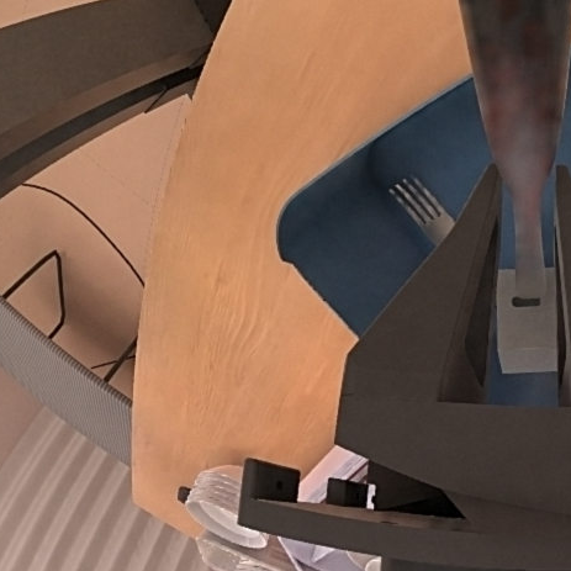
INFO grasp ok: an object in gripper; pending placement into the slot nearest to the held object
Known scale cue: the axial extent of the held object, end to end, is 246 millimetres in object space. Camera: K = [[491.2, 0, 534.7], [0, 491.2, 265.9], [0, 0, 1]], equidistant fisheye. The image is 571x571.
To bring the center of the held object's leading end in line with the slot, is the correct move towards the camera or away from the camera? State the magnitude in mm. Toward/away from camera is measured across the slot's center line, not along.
5.4 mm away

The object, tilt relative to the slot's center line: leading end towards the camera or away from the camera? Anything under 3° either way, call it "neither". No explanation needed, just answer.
away

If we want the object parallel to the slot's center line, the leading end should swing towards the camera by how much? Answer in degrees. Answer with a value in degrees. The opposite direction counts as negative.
11.8
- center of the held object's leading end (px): (531, 296)
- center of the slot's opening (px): (526, 301)
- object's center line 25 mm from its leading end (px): (530, 282)
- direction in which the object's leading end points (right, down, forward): [0.00, 0.30, 0.95]
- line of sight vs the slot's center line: 25.3°
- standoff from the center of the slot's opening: 17.3 mm
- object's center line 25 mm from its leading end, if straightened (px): (530, 271)
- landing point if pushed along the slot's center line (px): (531, 310)
